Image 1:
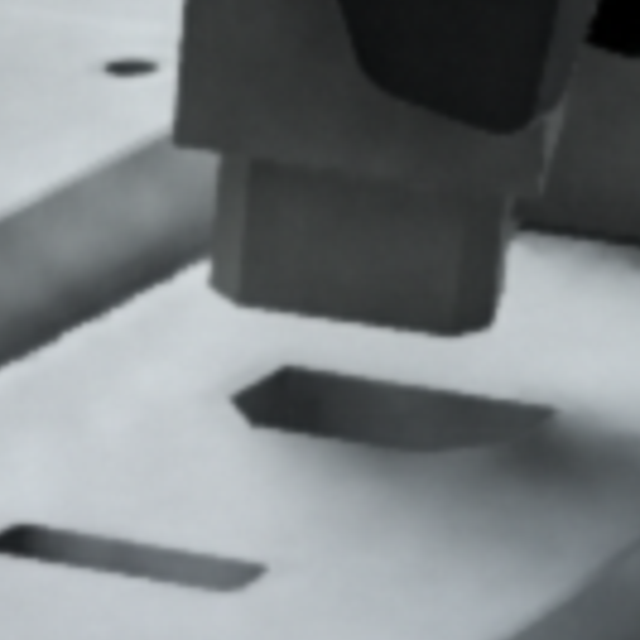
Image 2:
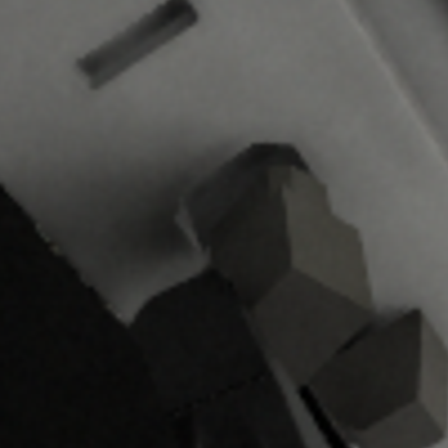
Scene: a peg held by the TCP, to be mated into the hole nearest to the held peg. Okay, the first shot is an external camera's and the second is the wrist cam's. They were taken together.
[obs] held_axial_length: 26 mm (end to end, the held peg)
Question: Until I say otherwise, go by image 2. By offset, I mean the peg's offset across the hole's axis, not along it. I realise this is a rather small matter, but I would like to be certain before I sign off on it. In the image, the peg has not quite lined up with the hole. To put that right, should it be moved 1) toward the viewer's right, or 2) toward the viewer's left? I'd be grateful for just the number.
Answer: 2
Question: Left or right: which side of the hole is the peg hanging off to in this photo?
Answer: right
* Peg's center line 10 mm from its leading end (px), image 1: (370, 135)
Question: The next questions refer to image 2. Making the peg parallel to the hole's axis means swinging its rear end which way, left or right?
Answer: Right
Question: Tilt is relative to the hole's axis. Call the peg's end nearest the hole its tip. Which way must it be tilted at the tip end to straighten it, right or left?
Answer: left
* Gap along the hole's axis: 6.8 mm
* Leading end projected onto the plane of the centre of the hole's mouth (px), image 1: (359, 405)
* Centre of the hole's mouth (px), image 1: (380, 411)
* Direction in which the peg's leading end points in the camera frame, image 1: [-0.13, 0.87, 0.47]
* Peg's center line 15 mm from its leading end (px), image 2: (271, 287)
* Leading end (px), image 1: (354, 294)
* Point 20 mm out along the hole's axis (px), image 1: (366, 80)
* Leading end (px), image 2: (262, 213)
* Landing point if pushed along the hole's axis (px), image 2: (251, 186)
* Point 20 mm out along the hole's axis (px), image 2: (272, 276)
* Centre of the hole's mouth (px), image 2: (239, 191)
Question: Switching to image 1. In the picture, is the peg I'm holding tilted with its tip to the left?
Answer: Yes
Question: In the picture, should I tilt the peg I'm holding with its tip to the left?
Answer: No
